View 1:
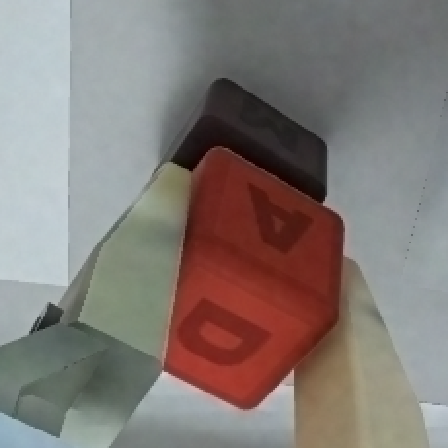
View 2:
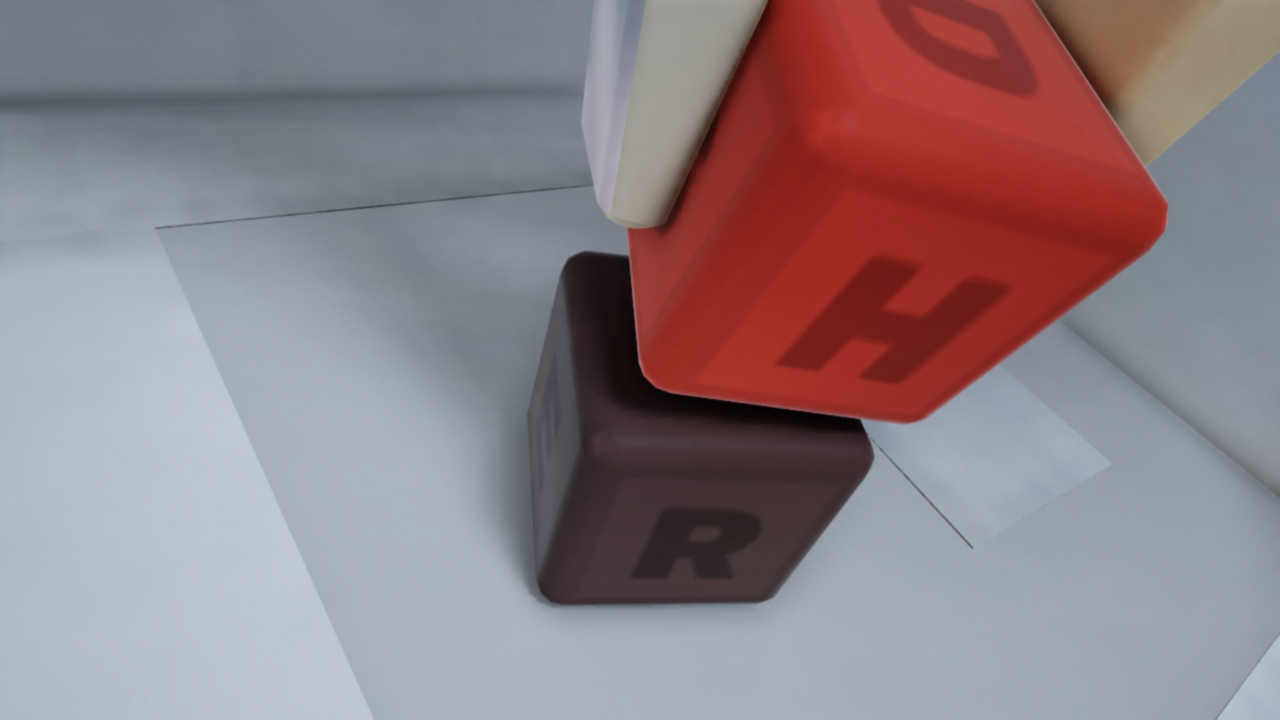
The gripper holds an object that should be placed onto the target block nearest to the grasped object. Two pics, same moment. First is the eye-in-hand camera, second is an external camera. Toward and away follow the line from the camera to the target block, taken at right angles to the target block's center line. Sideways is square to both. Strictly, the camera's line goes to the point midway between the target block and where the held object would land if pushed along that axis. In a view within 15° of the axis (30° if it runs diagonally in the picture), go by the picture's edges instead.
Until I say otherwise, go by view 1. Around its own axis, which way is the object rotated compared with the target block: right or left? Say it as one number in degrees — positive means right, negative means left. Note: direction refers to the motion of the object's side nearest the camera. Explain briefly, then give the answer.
Across its leading end, its midline runs from [177, 191] to [304, 262]
Matched to the target block, that would run from [177, 191] to [305, 261]
So it's rolled about 1° right
So: 1
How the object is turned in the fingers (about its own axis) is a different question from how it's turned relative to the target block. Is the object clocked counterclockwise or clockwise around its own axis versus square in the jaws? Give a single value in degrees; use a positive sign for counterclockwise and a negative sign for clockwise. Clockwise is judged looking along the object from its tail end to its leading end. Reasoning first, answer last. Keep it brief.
Across its leading end, its midline runs from [177, 191] to [304, 262]
Square in the fingers, that would run from [177, 192] to [305, 261]
So it's rolled about 1° clockwise
So: -1
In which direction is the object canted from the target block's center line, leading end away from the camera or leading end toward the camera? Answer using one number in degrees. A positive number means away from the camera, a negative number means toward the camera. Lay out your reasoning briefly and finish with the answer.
If it were straight, the object would be seen about 26° from end-on
It's seen about 38° from end-on
Its tail end leans 38 - 26 = 12° away from the camera, so its leading end points toward the camera
So: -12
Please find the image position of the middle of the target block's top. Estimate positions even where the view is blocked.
[227, 213]
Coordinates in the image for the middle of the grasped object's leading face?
[242, 227]
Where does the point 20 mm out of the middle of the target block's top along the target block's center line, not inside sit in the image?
[218, 253]
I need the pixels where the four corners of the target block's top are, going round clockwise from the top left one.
[204, 119], [327, 196], [249, 299], [130, 229]
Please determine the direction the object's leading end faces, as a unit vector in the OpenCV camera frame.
[0.05, -0.58, 0.82]
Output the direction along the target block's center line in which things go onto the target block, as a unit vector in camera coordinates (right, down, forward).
[0.01, -0.40, 0.92]
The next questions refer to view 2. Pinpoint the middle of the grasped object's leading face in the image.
[758, 293]
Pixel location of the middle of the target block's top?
[716, 340]
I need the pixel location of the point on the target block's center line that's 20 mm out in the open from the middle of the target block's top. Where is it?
[780, 197]
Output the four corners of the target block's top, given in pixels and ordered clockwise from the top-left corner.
[571, 242], [798, 271], [883, 454], [598, 438]
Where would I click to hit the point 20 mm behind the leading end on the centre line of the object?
[857, 165]
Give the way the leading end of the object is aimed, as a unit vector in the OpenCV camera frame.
[-0.35, 0.55, 0.76]
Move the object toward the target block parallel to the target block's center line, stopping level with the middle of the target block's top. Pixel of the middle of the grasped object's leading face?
[739, 332]
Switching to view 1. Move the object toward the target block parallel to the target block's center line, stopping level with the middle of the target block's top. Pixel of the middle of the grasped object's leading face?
[245, 215]
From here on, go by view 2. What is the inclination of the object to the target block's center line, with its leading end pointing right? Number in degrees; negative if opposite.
-9
